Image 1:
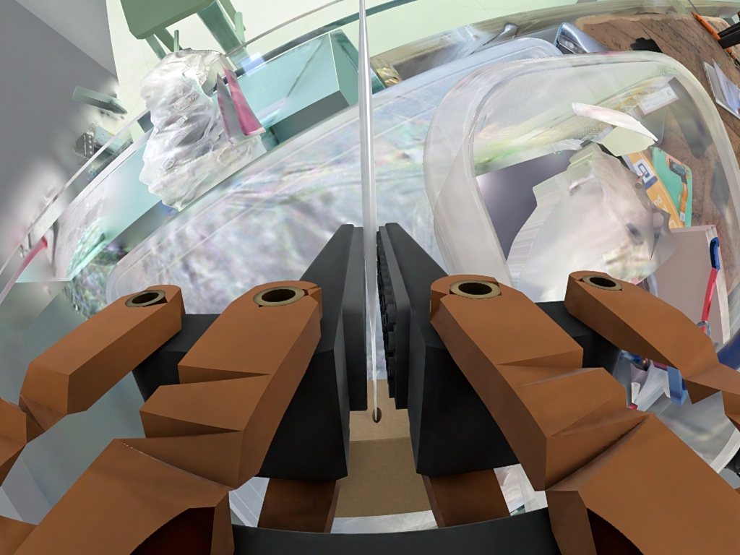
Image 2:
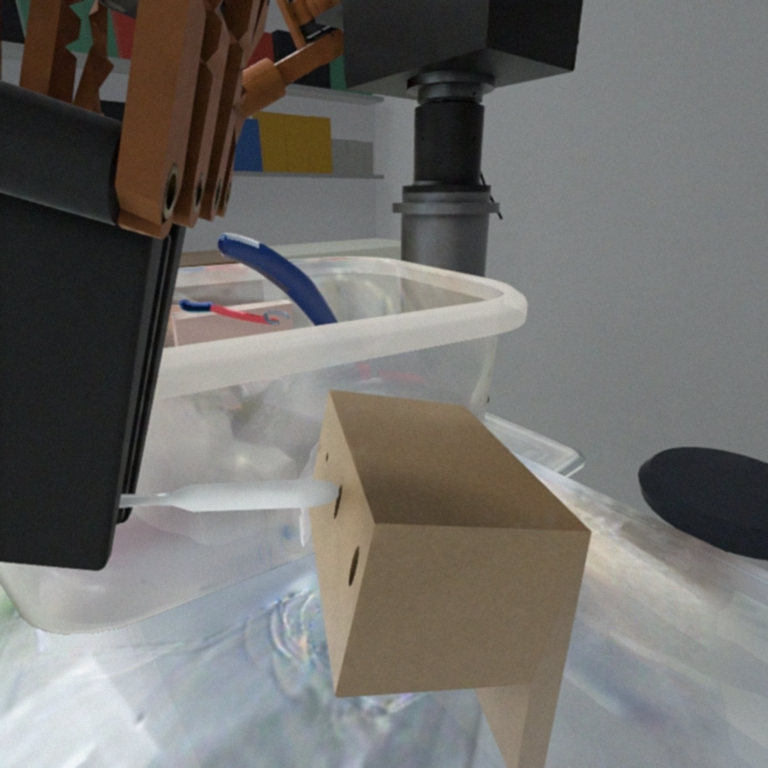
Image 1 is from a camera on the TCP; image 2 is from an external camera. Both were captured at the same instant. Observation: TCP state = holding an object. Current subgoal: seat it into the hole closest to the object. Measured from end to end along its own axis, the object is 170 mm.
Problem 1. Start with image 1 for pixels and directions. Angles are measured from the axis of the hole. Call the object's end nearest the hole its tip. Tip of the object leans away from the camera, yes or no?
No
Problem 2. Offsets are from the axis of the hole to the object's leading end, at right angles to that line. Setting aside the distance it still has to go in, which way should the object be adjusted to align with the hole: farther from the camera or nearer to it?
Farther
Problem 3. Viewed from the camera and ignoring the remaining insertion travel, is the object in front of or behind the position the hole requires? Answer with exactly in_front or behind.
in_front
